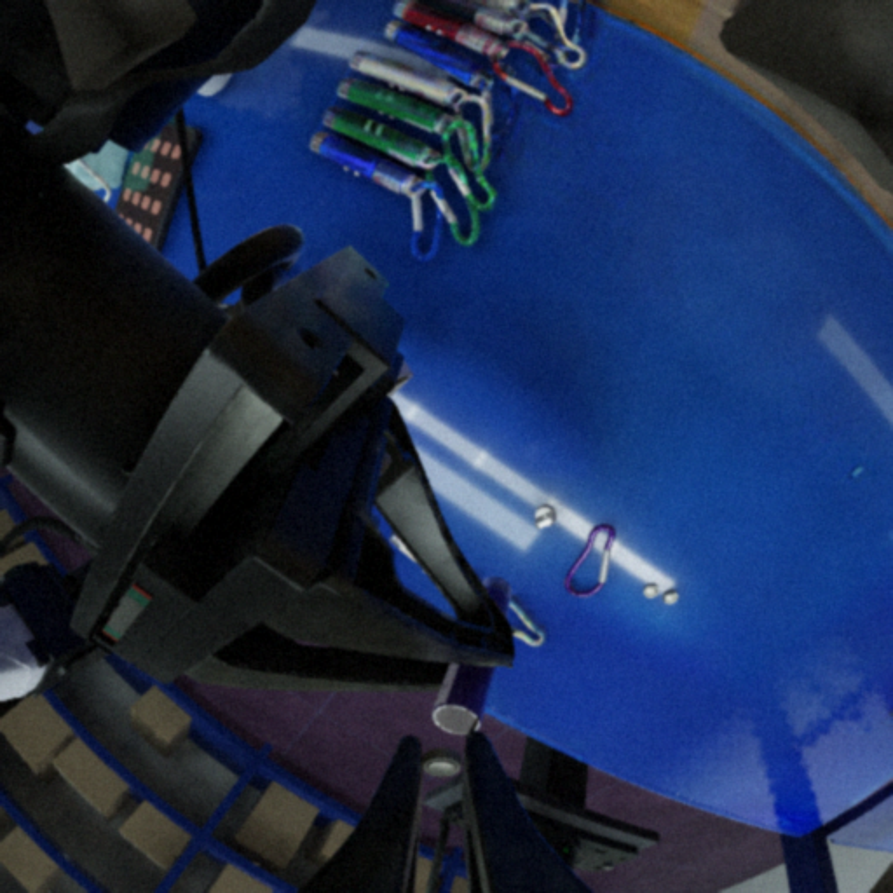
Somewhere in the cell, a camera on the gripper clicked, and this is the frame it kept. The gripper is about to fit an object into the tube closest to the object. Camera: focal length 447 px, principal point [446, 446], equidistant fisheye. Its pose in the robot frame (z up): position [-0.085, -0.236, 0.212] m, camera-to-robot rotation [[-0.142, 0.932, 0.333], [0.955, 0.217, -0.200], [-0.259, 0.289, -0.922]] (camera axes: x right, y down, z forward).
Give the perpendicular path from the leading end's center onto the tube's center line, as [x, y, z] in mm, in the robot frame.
[1.5, 0.2, 0.0]
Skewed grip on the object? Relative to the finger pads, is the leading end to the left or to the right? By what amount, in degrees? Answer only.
0.1° left
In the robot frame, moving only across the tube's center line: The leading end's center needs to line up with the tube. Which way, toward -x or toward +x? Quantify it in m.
0.0015 m +x
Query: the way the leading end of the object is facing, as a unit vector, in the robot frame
[0.07, -0.24, -0.97]
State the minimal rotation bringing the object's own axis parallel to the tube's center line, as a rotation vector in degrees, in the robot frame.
[14, 4, 0]
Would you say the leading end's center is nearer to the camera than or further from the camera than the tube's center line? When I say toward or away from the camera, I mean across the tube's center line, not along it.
nearer
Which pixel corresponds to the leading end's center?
[442, 757]
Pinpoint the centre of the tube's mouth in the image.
[456, 720]
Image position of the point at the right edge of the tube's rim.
[476, 726]
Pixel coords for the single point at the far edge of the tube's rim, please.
[452, 731]
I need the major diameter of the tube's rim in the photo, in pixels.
42
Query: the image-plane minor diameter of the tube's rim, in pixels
24
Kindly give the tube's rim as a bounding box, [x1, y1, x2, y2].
[435, 706, 476, 732]
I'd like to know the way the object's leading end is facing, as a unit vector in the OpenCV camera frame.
[0.01, -0.27, 0.96]
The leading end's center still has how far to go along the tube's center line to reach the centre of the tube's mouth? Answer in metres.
0.0132 m
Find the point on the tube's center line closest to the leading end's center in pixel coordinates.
[442, 760]
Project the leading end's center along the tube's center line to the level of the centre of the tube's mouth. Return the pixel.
[456, 716]
